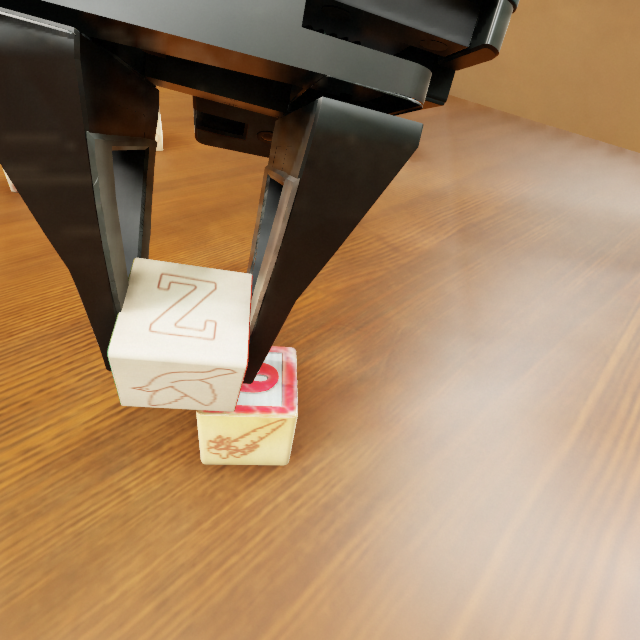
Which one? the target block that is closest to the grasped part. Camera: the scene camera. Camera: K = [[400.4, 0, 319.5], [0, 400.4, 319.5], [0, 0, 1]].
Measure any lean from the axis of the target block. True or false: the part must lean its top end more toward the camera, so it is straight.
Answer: False
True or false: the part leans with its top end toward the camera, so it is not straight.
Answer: True
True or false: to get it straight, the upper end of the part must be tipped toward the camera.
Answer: False
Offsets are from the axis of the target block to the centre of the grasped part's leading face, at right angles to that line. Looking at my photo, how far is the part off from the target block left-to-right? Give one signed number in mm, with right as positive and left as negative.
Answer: -19.3 mm
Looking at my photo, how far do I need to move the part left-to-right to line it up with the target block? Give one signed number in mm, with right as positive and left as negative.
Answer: +19.3 mm
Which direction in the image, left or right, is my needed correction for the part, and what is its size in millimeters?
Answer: Right, 19.3 mm
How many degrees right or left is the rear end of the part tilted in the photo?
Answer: 5° right.
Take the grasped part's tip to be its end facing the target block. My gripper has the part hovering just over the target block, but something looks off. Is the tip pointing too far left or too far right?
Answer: Too far left.
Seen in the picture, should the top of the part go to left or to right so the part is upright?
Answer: left
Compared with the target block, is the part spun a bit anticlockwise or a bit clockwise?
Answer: anticlockwise
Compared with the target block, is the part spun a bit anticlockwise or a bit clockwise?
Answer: anticlockwise
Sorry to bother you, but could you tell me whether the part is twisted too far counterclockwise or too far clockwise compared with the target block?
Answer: Counterclockwise
